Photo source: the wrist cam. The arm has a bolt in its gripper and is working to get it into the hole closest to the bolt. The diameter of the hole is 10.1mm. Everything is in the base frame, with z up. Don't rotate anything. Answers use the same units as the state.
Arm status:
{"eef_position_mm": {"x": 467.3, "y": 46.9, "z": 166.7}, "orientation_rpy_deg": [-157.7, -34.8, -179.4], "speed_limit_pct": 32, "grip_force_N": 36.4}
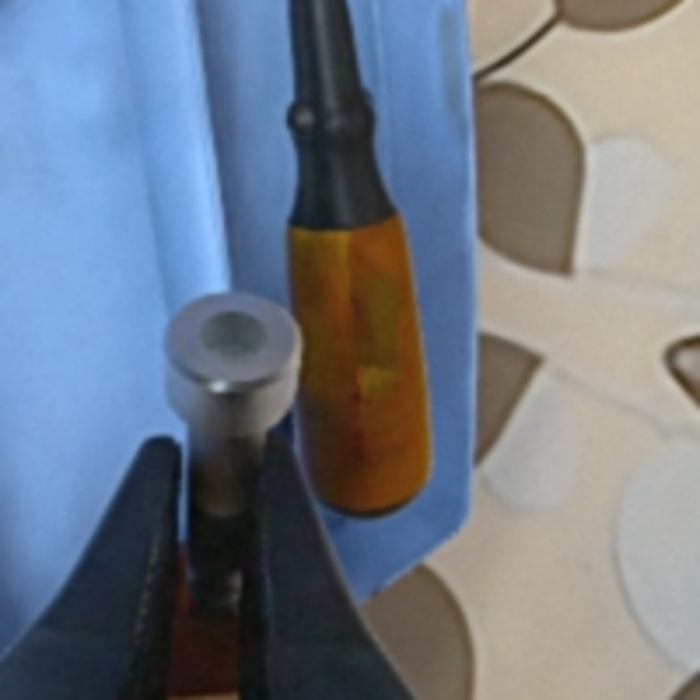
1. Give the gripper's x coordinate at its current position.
467.3 mm
